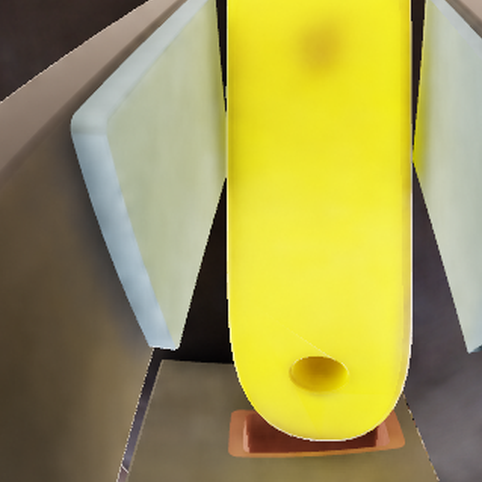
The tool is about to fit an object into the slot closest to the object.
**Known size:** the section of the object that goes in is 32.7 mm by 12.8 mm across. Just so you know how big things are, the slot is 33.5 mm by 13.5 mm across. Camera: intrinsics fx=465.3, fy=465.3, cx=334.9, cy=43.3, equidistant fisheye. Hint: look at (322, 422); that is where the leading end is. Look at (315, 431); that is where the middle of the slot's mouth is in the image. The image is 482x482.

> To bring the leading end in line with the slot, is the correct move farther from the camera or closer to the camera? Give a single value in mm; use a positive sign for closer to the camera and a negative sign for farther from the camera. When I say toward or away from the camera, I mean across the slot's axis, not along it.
-1
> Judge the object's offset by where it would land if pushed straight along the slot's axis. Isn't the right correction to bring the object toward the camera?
No
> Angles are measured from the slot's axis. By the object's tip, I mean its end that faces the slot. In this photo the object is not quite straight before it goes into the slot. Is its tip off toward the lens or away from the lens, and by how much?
Away from the lens, 7°
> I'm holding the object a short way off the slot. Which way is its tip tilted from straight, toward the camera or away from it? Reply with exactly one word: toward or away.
away
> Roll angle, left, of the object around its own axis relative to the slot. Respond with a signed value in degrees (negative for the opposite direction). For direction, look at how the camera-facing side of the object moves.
10
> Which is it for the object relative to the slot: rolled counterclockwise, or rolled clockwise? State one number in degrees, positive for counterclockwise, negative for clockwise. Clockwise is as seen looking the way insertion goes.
-10
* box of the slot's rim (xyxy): [243, 407, 391, 452]
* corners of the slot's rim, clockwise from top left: (244, 413), (379, 407), (391, 444), (243, 452)
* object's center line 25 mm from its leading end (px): (322, 354)
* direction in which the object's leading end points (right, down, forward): [-0.01, 0.99, 0.13]
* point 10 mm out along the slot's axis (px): (315, 404)
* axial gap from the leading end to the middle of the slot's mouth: 4 mm
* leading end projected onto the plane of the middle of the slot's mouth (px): (322, 434)
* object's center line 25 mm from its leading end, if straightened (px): (324, 345)
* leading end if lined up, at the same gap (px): (315, 420)
